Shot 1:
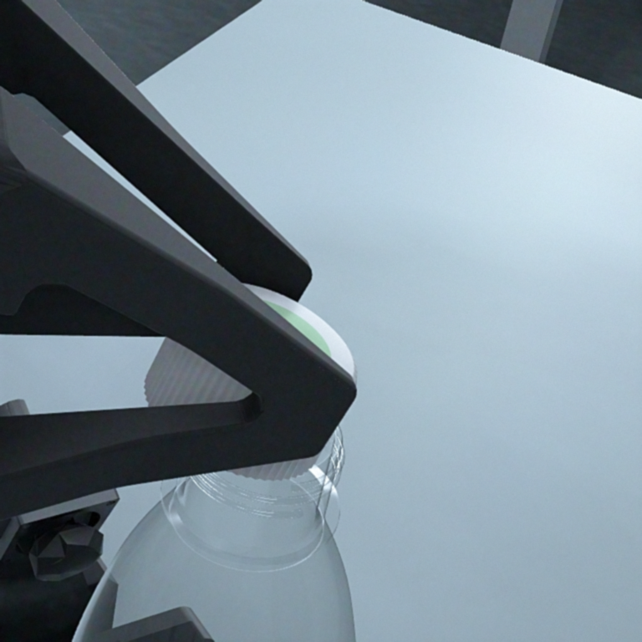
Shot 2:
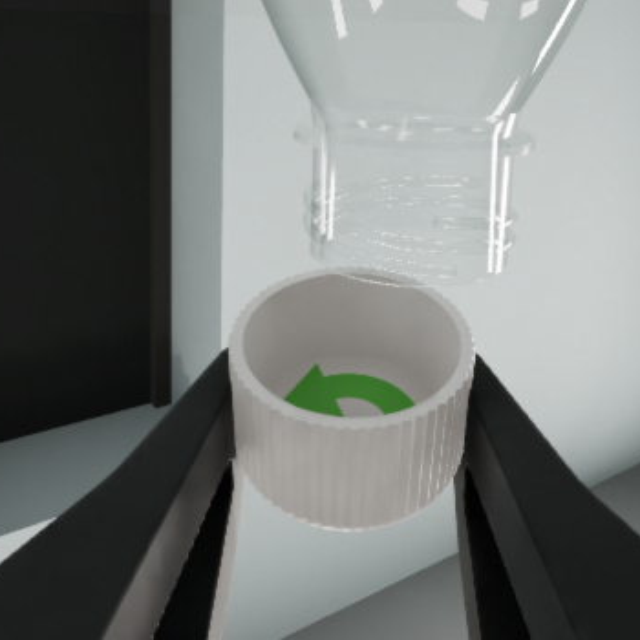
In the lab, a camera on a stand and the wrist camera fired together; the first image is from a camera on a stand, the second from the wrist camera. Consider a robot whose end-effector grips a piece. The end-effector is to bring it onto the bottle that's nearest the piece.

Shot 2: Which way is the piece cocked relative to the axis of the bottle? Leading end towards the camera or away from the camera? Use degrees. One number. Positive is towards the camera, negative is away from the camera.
+15
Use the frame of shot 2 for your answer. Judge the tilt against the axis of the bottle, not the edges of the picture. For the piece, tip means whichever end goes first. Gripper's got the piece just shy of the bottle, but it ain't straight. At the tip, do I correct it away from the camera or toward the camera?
Away
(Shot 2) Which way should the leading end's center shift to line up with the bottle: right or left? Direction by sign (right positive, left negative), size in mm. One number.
+7.0
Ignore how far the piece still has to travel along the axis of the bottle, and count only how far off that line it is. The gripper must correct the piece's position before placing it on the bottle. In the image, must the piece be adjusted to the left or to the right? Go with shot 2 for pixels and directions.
To the right
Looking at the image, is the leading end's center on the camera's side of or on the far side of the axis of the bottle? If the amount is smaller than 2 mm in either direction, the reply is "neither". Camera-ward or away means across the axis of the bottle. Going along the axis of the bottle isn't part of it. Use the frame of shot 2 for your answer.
Camera's side
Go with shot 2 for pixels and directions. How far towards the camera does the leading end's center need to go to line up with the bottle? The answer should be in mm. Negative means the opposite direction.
-8.9
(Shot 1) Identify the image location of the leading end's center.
(232, 415)
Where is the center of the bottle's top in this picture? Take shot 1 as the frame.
(266, 426)
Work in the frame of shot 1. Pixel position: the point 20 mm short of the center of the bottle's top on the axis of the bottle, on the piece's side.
(286, 333)
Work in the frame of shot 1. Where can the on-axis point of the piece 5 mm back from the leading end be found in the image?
(244, 392)
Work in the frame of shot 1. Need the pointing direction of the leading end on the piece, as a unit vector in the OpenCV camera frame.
[-0.42, 0.78, 0.46]
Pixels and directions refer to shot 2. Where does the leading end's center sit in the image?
(352, 335)
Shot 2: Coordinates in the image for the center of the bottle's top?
(407, 253)
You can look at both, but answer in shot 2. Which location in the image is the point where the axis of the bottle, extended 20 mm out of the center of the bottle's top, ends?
(402, 389)
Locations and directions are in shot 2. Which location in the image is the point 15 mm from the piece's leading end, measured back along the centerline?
(349, 425)
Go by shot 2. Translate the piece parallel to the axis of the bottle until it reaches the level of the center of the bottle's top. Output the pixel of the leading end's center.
(354, 273)
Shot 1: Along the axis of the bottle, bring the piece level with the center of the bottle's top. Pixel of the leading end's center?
(225, 454)
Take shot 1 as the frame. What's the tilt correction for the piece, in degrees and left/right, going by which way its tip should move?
14° right
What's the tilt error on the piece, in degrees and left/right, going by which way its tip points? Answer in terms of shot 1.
14° left
